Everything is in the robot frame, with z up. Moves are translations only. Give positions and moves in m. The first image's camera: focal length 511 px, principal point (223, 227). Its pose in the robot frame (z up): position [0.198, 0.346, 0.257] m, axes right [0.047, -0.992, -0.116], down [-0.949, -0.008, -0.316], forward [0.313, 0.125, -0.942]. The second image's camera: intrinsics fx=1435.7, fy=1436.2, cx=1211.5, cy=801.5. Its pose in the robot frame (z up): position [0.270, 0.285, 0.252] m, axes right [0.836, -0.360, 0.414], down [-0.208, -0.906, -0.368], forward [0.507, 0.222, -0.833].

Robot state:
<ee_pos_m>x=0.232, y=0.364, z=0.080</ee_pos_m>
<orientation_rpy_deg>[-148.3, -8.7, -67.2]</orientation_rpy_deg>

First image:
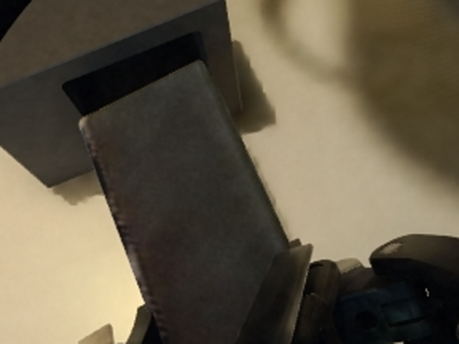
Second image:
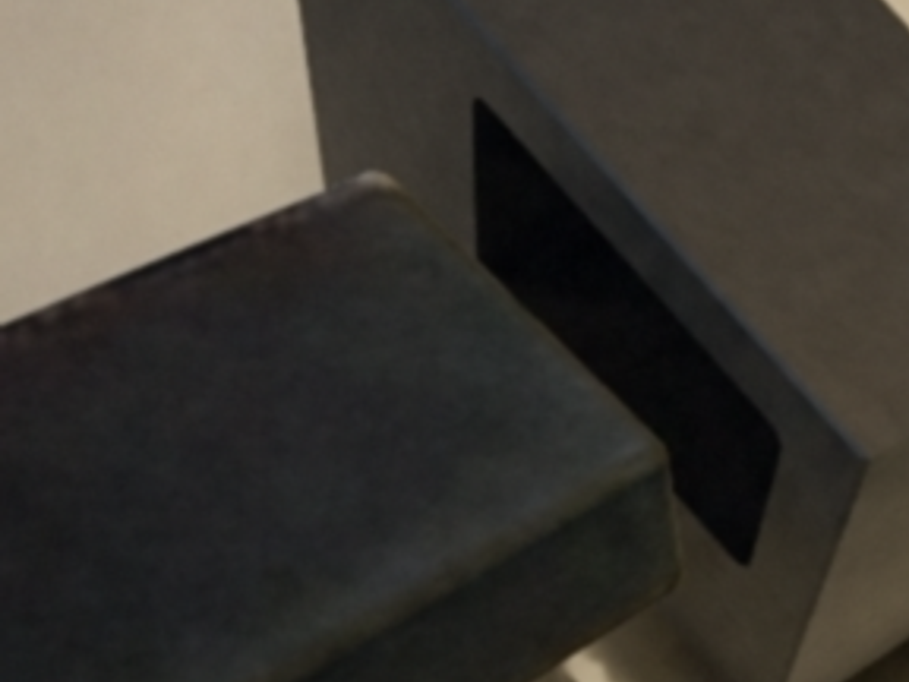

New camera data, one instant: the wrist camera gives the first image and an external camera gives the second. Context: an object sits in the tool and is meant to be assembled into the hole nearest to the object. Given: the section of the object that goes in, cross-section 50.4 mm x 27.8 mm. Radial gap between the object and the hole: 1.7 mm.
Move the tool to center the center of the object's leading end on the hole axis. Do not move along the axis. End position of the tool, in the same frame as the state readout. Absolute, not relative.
x=0.232, y=0.364, z=0.080
